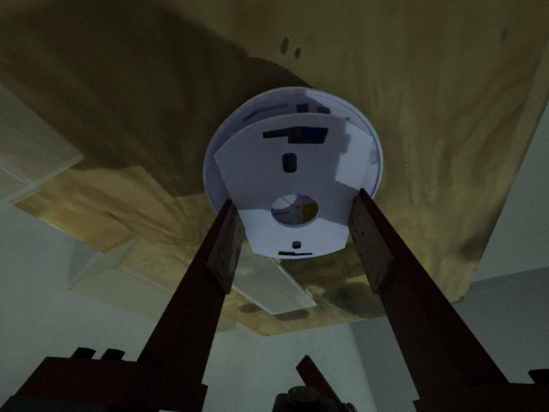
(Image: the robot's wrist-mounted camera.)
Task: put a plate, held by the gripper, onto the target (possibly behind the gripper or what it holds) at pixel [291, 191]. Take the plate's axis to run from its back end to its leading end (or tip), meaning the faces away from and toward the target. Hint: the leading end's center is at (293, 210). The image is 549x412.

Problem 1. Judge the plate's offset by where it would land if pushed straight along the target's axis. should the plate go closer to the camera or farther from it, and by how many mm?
closer to the camera, 4 mm
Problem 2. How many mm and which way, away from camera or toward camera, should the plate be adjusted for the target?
4 mm toward the camera.
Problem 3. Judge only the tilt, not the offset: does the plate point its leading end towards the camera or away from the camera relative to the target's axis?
Towards
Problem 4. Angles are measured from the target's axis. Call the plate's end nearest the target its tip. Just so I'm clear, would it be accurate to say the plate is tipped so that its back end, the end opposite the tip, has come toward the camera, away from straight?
No
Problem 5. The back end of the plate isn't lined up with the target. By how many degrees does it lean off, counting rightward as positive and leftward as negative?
-4°
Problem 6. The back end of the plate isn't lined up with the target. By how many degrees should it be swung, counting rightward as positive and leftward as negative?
+4°
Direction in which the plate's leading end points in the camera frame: [0.05, -0.70, 0.71]
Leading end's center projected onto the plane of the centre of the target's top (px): (291, 196)
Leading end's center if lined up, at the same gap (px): (293, 204)
